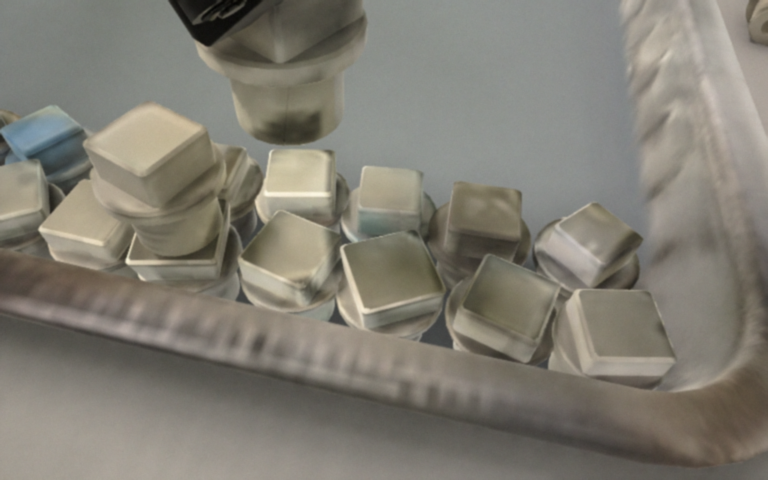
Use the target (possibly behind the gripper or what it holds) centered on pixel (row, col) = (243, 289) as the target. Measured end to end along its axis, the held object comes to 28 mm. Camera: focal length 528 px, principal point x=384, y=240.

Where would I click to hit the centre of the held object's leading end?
x=291, y=114
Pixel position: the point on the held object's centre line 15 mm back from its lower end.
x=283, y=40
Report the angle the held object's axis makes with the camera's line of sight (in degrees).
52
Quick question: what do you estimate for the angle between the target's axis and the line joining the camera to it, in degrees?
40
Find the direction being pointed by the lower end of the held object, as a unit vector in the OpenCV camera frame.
[-0.05, 0.62, 0.78]
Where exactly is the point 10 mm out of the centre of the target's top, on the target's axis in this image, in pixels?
x=285, y=214
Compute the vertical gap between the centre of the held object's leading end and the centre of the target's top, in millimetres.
36.7
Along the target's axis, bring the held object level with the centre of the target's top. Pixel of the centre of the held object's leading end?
x=306, y=240
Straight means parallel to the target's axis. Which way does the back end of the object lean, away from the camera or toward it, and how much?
Toward the camera, 2 degrees.
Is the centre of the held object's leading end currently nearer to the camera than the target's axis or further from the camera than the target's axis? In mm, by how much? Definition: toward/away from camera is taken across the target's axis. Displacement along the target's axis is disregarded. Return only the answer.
0.2 mm further
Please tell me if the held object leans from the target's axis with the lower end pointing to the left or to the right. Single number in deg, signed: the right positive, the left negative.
0
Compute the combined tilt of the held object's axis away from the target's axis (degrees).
2
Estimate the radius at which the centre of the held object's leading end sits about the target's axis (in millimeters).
3.9
